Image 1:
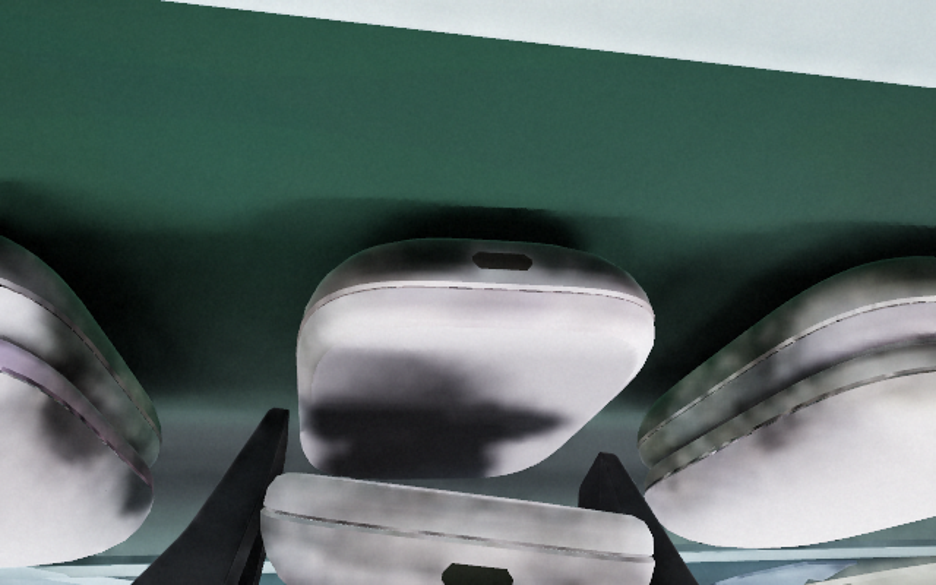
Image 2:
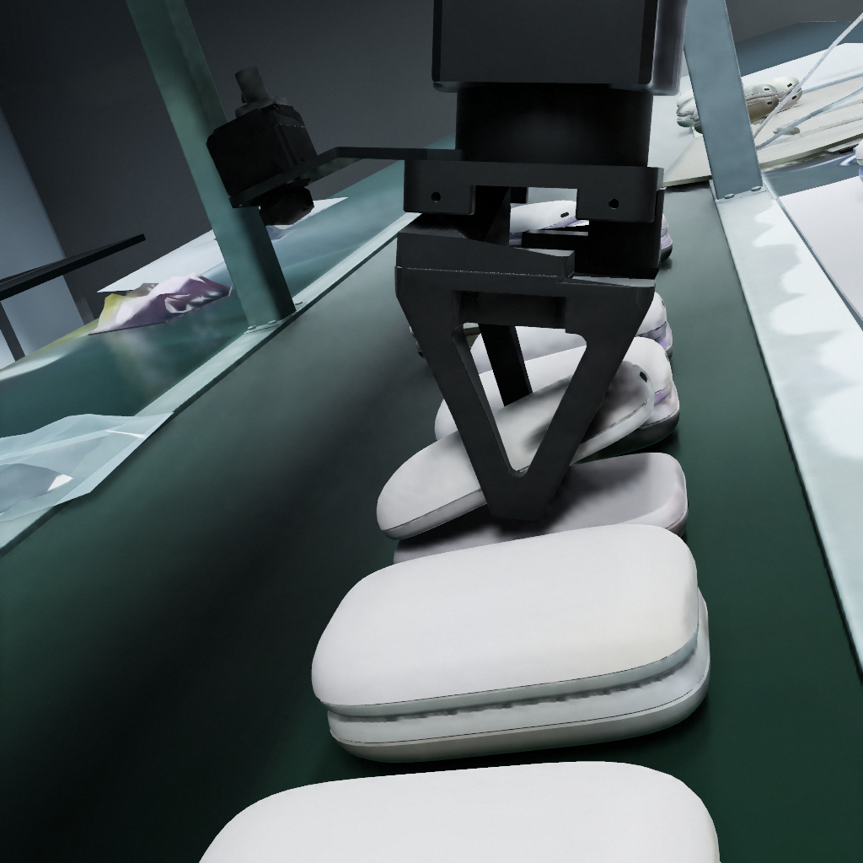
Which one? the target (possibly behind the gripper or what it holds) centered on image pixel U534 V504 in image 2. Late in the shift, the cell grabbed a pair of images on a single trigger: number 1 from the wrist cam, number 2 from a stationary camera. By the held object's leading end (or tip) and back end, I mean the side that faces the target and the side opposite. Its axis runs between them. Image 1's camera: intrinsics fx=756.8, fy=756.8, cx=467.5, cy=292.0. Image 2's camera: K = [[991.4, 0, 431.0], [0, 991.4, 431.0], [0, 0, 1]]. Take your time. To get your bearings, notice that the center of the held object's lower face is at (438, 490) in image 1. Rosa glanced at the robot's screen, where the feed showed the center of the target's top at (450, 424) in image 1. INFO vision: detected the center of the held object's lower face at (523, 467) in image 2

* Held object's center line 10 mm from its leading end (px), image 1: (431, 547)
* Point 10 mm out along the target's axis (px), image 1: (452, 477)
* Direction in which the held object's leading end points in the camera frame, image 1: [0.12, -0.96, 0.25]
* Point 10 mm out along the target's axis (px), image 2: (525, 476)
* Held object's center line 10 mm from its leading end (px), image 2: (508, 440)
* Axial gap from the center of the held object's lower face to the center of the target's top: 12.3 mm
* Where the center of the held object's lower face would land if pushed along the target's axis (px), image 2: (533, 501)
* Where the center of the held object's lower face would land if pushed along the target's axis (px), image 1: (436, 425)
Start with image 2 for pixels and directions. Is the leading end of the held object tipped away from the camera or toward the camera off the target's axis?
Toward
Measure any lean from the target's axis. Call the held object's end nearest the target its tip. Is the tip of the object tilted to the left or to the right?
The tip is tilted to the right.
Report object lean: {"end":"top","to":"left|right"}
{"end":"top","to":"left"}
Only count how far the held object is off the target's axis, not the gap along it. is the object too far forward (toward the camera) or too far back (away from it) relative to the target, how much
too far back, 2.7 mm
